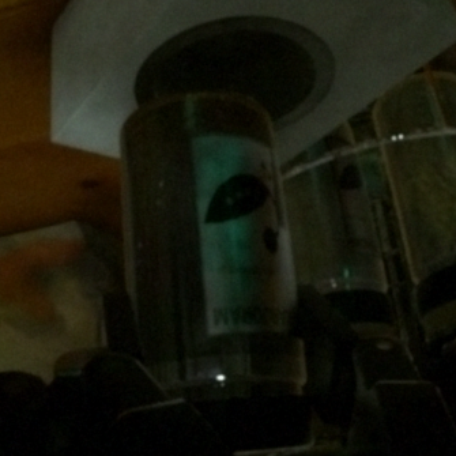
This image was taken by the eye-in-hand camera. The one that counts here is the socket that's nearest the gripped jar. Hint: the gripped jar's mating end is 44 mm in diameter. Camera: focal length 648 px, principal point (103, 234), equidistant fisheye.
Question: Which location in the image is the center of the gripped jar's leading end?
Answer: (194, 127)
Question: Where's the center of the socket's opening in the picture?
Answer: (236, 86)
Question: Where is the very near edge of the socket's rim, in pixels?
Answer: (229, 31)
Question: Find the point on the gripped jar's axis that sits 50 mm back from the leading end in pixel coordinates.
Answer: (211, 296)
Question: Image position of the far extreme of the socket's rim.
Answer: (240, 130)
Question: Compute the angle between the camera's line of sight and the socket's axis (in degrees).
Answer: 53°
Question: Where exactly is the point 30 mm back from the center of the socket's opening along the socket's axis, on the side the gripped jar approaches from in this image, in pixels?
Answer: (251, 177)
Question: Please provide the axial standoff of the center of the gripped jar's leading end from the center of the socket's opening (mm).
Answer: 8.4 mm
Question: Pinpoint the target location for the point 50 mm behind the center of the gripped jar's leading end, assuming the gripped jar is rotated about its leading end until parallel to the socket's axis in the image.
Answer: (213, 292)
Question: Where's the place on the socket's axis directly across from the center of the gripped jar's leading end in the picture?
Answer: (240, 109)
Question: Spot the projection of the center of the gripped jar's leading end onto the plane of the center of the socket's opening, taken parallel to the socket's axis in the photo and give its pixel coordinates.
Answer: (191, 103)
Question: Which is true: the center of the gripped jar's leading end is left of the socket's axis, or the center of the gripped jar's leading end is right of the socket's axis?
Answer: left
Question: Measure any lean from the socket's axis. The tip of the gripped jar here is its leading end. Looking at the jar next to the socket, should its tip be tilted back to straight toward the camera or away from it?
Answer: Its tip should be tilted back away from the camera.
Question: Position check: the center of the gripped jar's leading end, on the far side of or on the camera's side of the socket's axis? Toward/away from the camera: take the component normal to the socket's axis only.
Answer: far side
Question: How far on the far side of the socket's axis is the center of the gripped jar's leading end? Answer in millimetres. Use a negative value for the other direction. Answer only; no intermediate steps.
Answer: 5.7
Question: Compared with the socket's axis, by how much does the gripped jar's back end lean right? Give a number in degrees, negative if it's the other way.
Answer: -1
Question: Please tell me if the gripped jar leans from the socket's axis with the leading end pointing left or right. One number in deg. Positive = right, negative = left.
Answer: 1
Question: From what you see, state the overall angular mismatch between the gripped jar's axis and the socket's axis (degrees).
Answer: 4°
